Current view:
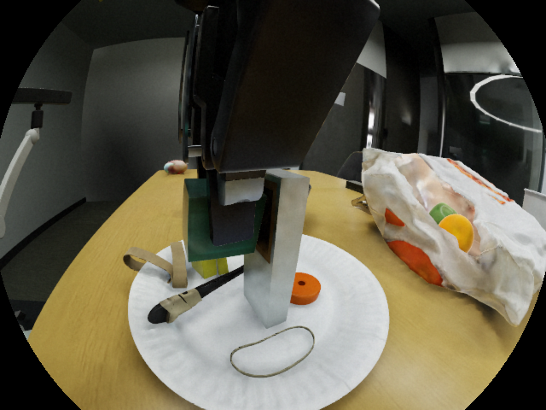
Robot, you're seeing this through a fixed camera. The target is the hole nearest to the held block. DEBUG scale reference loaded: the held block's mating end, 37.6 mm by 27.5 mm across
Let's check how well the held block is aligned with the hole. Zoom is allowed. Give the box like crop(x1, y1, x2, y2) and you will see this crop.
crop(120, 160, 270, 310)
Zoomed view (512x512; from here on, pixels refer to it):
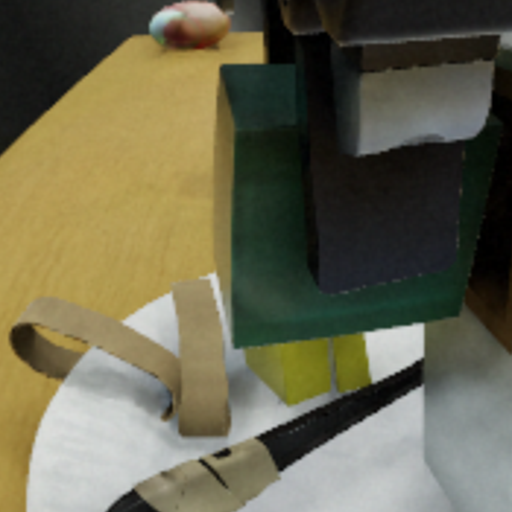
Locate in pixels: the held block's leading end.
(450, 187)
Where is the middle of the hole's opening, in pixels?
(475, 192)
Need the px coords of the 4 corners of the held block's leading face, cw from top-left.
(438, 61), (510, 123), (465, 317), (408, 233)
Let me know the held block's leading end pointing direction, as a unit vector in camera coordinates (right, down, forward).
[0.84, -0.03, 0.54]
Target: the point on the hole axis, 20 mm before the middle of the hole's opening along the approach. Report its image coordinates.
(364, 206)
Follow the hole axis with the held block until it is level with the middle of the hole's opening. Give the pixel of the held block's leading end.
(466, 185)
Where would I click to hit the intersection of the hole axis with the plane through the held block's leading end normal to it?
(459, 194)
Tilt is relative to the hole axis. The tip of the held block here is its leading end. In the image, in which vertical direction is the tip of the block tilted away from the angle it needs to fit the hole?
Down
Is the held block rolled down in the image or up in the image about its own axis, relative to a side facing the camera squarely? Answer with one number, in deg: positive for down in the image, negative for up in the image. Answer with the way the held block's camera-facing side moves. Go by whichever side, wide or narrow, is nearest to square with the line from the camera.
31.3
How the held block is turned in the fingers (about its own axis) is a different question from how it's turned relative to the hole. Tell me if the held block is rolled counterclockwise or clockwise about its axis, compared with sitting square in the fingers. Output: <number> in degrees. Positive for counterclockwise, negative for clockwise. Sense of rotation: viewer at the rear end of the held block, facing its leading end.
-1.8
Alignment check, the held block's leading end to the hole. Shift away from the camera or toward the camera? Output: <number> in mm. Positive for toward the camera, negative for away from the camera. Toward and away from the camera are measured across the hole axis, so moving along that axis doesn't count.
3.1
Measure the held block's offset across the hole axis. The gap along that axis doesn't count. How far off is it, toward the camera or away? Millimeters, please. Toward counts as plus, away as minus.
-3.1 mm
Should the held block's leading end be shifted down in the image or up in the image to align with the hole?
down
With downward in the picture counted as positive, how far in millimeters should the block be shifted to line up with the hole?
+1.4 mm
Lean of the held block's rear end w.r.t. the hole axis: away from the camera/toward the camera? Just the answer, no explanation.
toward
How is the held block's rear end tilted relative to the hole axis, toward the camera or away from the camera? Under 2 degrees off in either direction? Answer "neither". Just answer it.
toward
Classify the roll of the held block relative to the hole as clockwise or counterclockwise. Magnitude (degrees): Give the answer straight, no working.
9.5 degrees clockwise
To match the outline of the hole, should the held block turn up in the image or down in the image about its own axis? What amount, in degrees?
9.5 degrees up
